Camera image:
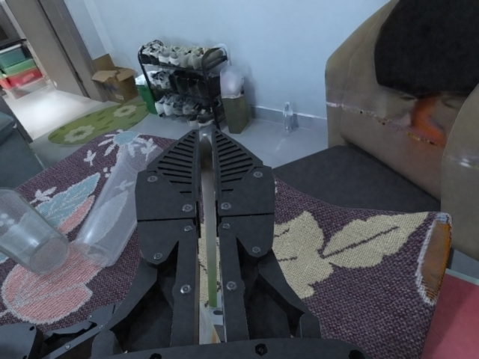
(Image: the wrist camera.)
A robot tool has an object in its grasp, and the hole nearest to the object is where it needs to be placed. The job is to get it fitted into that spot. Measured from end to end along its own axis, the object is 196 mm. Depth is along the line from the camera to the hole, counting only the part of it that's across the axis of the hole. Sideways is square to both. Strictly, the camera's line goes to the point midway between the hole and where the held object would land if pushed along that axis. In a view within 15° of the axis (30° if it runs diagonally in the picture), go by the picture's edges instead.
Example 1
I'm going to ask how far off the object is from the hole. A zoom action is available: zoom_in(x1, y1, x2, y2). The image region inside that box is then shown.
zoom_in(160, 250, 260, 350)
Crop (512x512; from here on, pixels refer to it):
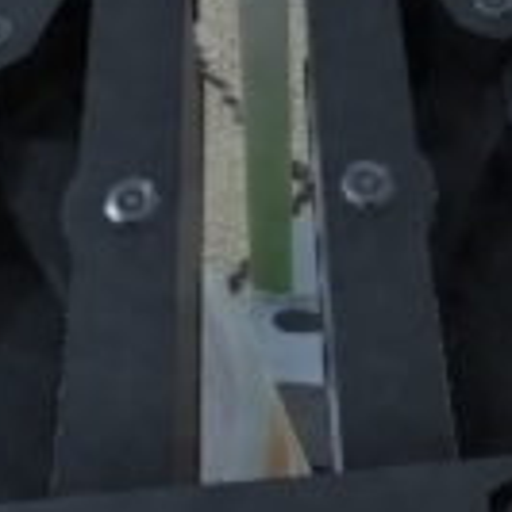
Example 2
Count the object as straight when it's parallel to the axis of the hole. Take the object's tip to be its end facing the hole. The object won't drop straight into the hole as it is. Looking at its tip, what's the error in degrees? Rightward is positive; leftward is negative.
-11°
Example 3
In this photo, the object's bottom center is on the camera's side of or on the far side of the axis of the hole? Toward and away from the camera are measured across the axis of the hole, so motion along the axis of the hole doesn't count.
far side
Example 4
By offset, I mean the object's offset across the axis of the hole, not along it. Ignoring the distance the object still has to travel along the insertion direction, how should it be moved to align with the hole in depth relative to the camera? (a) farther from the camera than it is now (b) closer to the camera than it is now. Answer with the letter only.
b
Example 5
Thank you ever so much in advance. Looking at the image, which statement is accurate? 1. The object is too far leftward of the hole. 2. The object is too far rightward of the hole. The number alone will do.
1
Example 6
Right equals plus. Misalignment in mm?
-2.3 mm
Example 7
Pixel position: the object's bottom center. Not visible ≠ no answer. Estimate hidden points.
(271, 290)
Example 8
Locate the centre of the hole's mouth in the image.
(299, 322)
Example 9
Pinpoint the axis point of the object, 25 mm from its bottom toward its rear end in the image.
(268, 220)
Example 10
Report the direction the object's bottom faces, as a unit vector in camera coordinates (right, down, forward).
[-0.03, 0.77, 0.63]
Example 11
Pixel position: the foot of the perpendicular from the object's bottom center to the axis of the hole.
(296, 315)
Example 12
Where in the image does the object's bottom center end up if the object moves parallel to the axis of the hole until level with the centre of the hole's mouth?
(274, 296)
